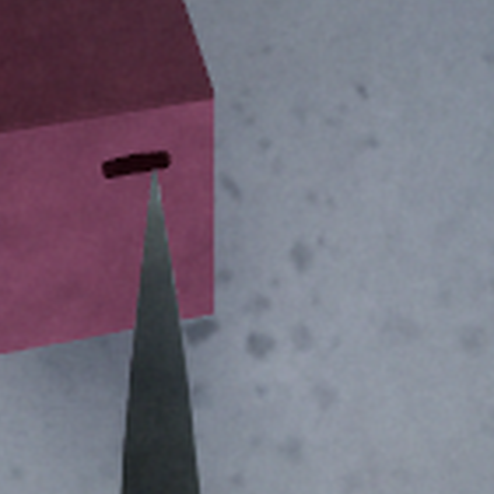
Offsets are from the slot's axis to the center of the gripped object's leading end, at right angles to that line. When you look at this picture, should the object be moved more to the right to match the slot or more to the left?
left

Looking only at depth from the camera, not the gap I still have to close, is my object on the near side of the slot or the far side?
It's on the near side.

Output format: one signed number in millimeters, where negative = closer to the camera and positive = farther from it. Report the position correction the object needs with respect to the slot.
3.9

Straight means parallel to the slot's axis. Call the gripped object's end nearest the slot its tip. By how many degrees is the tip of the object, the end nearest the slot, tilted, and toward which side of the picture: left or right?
12° to the right

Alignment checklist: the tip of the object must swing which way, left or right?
left

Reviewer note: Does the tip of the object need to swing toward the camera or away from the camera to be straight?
The tip needs to swing 7° away from the camera.

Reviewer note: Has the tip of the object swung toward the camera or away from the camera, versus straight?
The tip has swung 7° toward the camera.

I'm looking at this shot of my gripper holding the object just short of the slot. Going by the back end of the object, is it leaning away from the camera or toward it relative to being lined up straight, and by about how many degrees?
Away from the camera, 7°
